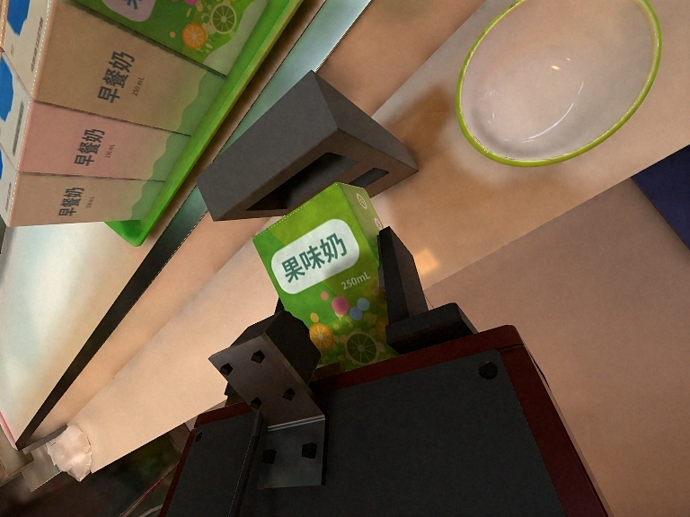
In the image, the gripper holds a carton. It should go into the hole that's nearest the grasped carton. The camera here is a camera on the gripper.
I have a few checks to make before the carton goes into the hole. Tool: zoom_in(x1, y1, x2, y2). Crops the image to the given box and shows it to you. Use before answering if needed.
zoom_in(60, 120, 390, 450)
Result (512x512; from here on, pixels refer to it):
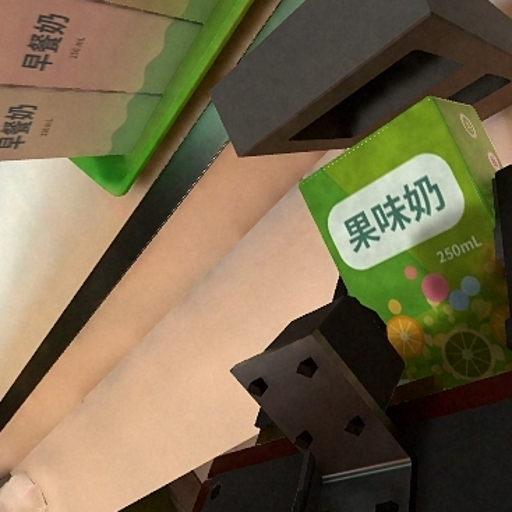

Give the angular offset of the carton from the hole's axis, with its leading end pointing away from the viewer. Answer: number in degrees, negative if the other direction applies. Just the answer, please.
2

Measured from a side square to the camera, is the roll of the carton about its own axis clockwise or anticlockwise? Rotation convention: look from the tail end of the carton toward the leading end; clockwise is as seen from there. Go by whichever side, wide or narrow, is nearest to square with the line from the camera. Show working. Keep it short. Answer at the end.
Across its leading end, its midline runs from (329, 179) to (453, 98)
Square to the camera, that would run from (311, 178) to (460, 107)
So it's rolled about 28° anticlockwise
Final answer: Anticlockwise

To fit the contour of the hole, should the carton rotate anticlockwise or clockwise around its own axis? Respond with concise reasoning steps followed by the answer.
Across its leading end, its midline runs from (329, 179) to (453, 98)
Matched to the hole, that would run from (332, 178) to (451, 98)
So it's rolled about 3° clockwise
Final answer: Anticlockwise

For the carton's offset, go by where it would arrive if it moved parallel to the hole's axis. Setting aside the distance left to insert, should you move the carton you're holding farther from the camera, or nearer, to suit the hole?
Farther

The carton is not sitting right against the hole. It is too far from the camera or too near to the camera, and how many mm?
Too near to the camera, by 4.5 mm.

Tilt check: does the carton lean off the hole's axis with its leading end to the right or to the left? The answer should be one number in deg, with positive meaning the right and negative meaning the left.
-2

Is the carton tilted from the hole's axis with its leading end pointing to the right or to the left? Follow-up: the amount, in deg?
2° left
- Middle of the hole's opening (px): (377, 102)
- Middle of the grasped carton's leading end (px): (386, 142)
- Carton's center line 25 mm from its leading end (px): (414, 199)
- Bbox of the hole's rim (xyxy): [285, 47, 466, 141]
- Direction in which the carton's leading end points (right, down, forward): [-0.44, -0.90, 0.03]
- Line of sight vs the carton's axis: 76°
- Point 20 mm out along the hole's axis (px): (398, 147)
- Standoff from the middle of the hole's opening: 17.3 mm
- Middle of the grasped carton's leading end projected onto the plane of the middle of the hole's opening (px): (368, 102)
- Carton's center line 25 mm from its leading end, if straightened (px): (412, 200)
